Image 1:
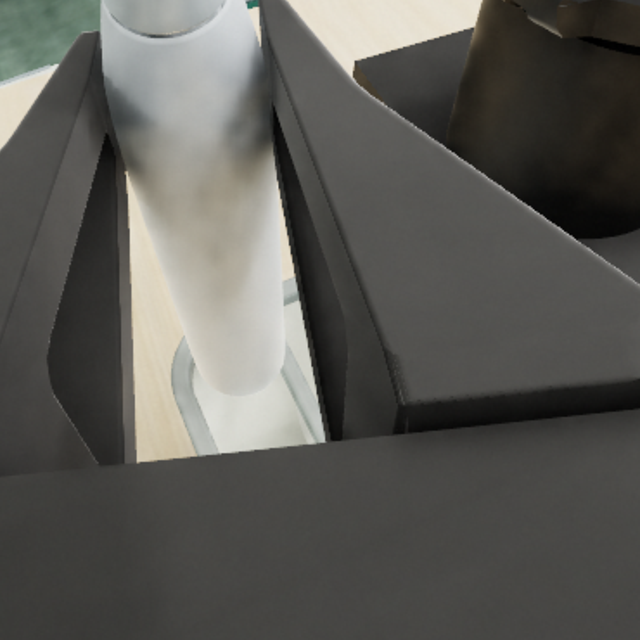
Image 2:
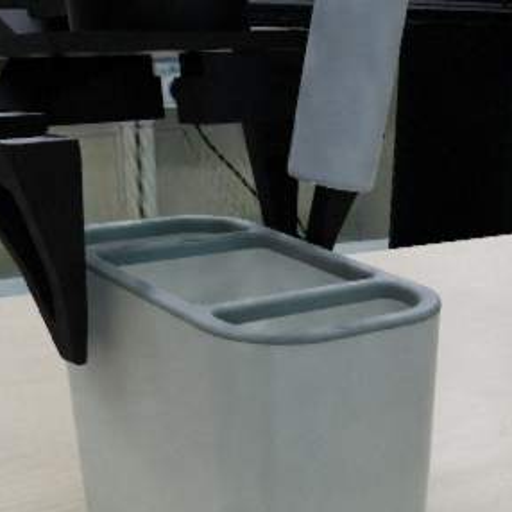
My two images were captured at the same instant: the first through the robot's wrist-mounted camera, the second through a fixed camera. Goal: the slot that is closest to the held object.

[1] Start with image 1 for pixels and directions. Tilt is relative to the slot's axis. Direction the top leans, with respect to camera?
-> Toward the camera.
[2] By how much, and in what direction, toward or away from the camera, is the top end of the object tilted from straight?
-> 11° toward the camera
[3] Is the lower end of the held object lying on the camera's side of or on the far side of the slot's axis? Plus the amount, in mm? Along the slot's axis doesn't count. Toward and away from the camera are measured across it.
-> 0.5 mm to the far side
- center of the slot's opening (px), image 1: (251, 409)
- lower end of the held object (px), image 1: (240, 354)
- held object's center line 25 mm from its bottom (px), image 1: (234, 324)
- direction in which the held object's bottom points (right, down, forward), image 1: [0.09, 0.38, 0.92]
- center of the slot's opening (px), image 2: (330, 305)
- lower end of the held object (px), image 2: (329, 183)
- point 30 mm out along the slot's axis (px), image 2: (331, 203)
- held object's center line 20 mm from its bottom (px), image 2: (342, 110)
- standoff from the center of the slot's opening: 35.6 mm
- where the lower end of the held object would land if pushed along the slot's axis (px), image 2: (328, 305)
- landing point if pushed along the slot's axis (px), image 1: (251, 408)
